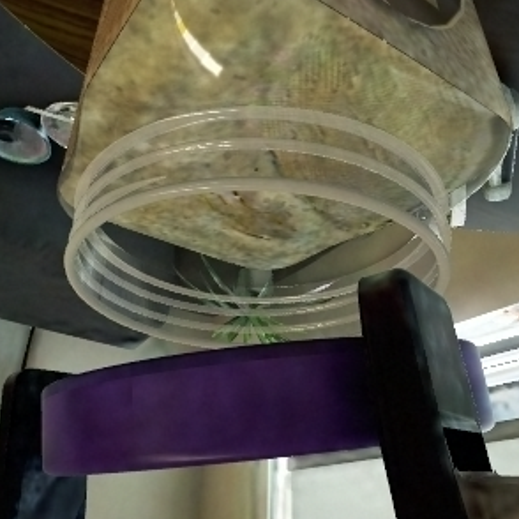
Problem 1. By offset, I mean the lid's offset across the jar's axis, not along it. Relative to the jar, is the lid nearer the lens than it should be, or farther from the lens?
Farther
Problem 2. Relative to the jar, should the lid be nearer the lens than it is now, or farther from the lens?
Nearer
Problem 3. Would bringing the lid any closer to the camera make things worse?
No
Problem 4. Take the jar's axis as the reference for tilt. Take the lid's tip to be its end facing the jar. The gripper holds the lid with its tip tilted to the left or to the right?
The tip is tilted to the left.
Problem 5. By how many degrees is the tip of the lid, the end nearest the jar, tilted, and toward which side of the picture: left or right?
7.5° to the left
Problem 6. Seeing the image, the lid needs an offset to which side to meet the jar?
The left
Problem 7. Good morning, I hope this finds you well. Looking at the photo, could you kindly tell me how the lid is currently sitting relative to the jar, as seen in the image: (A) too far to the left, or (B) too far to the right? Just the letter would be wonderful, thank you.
B
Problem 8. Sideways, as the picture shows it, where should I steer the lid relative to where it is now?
Further left
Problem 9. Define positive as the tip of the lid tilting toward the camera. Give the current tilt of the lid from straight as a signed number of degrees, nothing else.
10.4
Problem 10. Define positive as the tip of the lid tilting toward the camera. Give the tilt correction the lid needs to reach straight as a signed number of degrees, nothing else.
-10.4
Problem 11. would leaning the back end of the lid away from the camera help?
no
